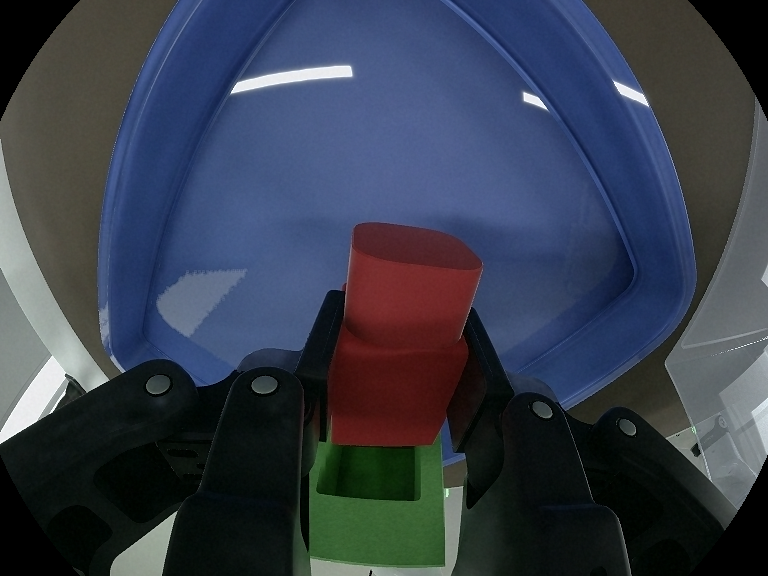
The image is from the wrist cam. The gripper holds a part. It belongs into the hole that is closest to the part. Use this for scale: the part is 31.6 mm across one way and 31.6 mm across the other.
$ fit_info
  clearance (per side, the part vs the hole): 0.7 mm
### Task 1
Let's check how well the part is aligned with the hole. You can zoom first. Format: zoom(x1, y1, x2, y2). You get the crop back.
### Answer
zoom(100, 116, 560, 576)
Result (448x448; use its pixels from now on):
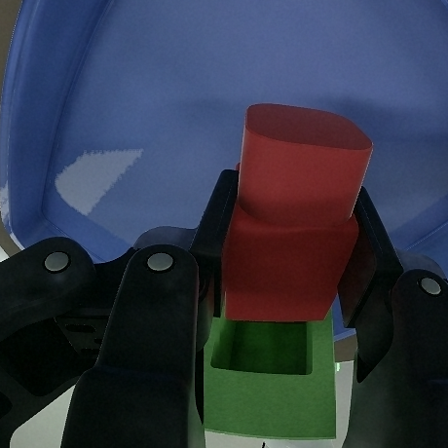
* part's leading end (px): (272,283)
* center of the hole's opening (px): (264,329)
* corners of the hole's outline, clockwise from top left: (225,287), (311,291), (312,374), (209,367)
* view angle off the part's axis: 40°
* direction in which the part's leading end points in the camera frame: [-0.15, 0.88, 0.45]
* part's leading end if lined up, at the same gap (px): (262,317)
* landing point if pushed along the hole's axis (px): (273,297)
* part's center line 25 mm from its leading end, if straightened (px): (269,236)
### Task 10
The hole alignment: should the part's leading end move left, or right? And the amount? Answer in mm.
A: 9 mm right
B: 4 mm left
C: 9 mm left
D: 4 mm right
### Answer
B
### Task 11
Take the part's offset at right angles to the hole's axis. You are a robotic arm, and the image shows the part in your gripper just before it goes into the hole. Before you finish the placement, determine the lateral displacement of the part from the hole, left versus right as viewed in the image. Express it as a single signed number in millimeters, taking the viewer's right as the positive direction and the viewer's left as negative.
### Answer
+4 mm
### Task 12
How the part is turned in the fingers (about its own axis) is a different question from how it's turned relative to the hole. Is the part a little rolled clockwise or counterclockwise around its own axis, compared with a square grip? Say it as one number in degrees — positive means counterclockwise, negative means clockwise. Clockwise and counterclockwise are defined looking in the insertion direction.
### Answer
+8
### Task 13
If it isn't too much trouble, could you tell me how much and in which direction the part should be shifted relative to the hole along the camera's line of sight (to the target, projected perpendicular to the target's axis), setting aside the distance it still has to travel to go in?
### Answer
13 mm toward the camera
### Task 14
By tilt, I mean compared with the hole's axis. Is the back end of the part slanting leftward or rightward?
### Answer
It slants rightward.
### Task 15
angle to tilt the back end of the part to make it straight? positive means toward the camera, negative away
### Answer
+6°
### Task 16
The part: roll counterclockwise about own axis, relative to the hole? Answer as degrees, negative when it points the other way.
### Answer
+8
